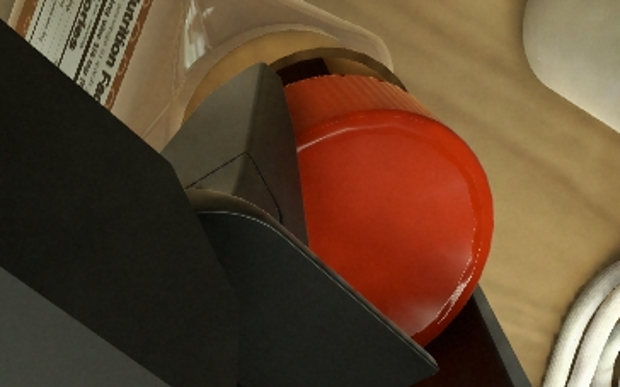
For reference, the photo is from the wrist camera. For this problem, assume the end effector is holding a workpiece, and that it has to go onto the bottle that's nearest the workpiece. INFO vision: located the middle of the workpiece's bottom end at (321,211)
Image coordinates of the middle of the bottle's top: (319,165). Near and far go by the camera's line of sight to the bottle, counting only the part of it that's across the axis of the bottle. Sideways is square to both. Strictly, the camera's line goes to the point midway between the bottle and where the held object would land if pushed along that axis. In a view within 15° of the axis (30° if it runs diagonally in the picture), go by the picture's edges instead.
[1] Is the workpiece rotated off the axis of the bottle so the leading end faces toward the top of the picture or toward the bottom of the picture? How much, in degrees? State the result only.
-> 7 deg up

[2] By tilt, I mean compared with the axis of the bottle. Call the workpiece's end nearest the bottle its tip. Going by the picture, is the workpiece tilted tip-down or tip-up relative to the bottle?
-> tip-up
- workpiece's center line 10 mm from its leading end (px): (346,241)
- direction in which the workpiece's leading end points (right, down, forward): [-0.36, -0.44, 0.82]
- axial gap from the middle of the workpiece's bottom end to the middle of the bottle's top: 3.6 mm
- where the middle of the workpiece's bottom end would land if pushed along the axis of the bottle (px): (310,202)
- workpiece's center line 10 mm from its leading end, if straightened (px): (352,236)
